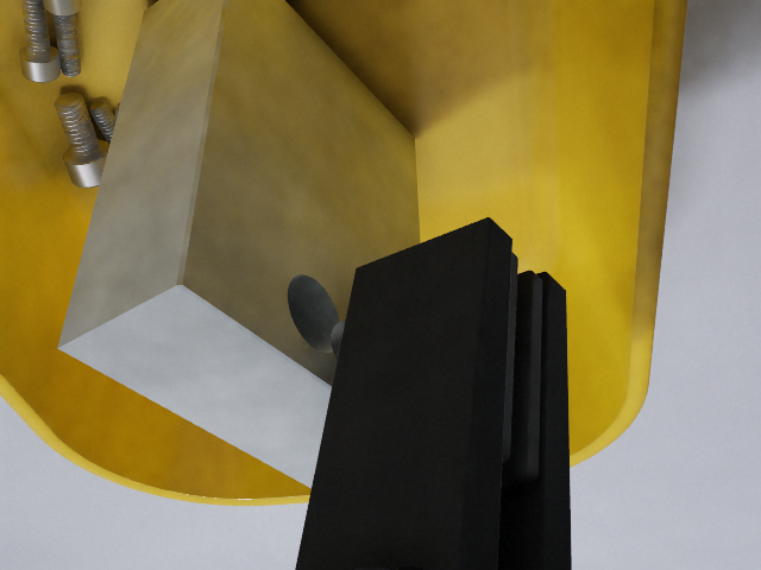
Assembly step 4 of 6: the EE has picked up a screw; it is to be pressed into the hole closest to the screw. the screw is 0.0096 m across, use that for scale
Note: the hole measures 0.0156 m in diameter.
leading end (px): (346, 347)
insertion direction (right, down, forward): [-0.81, 0.37, 0.45]
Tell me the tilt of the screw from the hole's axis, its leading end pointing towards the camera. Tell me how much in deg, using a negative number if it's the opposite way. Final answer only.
-4
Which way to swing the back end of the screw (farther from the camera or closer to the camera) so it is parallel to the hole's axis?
farther
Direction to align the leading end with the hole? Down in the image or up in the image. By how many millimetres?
8.2 mm up
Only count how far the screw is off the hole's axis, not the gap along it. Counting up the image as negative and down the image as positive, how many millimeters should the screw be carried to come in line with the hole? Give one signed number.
-8.2 mm
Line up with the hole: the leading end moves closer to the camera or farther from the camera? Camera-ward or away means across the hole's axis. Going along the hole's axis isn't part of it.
closer
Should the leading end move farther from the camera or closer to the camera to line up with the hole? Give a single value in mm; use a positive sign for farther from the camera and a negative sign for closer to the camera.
-1.3
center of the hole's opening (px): (315, 313)
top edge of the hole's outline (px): (297, 275)
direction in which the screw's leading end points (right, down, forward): [-0.77, 0.37, 0.51]
